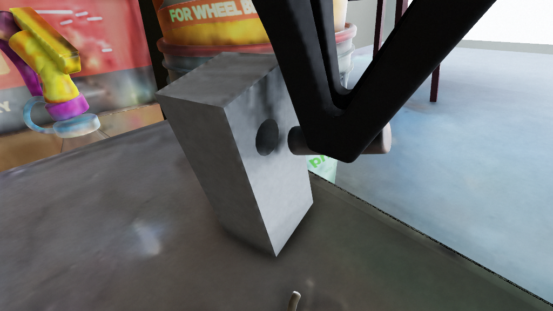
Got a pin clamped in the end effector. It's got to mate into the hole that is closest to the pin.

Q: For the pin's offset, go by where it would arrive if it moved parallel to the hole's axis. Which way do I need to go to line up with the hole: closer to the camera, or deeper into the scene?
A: Closer to the camera.
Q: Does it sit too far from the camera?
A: Yes.
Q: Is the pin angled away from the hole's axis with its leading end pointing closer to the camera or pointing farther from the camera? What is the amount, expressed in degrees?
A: Farther, 4°
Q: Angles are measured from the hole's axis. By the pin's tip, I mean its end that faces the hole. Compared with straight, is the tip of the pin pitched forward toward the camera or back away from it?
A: The tip is pitched back away from the camera.
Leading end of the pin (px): (294, 140)
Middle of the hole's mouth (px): (267, 137)
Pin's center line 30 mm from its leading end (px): (385, 136)
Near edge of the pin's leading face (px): (286, 139)
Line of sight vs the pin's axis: 58°
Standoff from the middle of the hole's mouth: 5 mm
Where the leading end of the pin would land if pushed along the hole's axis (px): (282, 137)
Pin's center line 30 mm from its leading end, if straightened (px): (383, 162)
